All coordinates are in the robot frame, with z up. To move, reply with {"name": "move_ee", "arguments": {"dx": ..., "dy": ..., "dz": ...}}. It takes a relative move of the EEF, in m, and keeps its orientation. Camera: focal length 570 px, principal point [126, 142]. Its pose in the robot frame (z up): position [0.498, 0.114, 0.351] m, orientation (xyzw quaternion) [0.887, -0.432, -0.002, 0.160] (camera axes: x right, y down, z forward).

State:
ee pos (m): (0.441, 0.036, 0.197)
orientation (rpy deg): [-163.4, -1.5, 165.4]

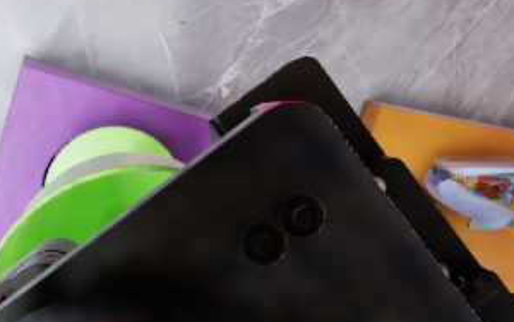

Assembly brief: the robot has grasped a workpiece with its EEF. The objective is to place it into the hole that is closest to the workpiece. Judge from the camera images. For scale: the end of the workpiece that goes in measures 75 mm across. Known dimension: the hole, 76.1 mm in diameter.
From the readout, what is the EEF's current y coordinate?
0.036

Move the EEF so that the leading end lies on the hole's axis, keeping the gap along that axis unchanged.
{"name": "move_ee", "arguments": {"dx": -0.008, "dy": -0.005, "dz": 0.000}}

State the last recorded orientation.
[-163.4, -1.5, 165.4]

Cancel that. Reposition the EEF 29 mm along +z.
{"name": "move_ee", "arguments": {"dx": 0.000, "dy": 0.000, "dz": 0.029}}
